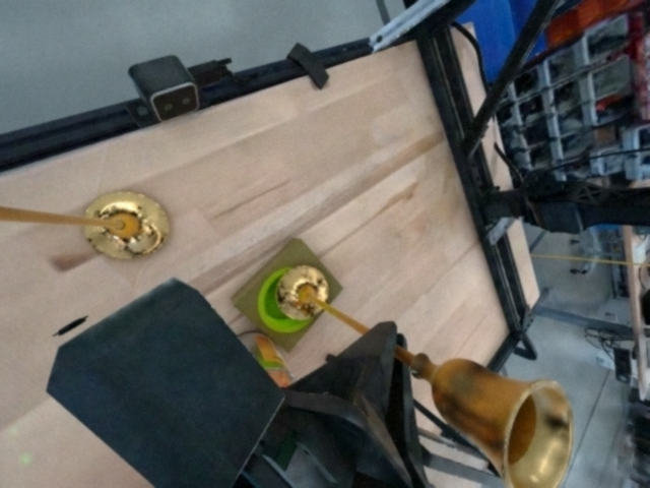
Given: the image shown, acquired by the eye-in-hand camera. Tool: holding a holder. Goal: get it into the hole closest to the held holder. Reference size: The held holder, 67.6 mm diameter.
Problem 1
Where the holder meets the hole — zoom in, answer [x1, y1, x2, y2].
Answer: [190, 188, 490, 488]
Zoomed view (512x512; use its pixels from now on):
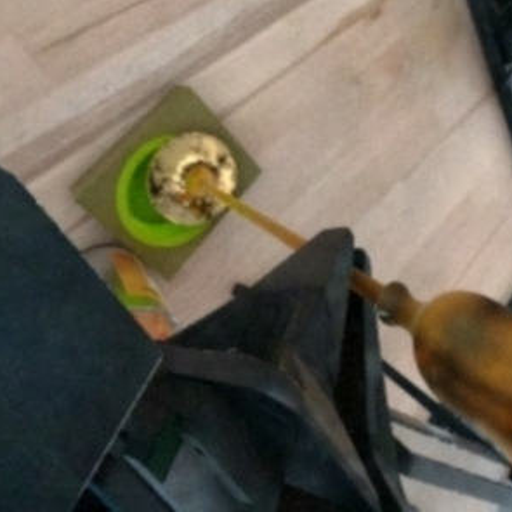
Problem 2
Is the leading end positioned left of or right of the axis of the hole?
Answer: right
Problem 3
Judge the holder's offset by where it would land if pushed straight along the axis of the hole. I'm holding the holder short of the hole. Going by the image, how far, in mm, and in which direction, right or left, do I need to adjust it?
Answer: 13.0 mm, left
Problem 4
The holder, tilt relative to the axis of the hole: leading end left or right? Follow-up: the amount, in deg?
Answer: right, 6 degrees
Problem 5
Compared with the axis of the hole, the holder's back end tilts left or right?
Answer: left
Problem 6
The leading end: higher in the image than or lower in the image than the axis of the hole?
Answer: higher
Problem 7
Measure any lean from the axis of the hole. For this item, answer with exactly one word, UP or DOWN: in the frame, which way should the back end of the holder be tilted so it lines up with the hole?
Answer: DOWN
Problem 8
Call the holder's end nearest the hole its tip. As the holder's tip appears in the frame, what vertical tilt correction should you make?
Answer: Tip tilted up
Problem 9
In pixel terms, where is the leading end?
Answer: [192, 177]
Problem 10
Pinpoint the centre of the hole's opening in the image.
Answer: [173, 190]
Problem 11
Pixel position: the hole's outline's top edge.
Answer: [173, 143]
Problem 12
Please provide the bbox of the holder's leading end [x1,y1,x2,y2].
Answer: [146, 131, 235, 224]
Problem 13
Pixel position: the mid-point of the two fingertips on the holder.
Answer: [341, 241]
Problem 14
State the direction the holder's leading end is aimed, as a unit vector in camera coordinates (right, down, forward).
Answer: [-0.36, 0.03, 0.93]
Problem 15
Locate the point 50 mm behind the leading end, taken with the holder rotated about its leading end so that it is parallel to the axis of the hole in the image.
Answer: [222, 196]
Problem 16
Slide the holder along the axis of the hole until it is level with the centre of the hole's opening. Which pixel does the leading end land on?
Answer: [190, 176]
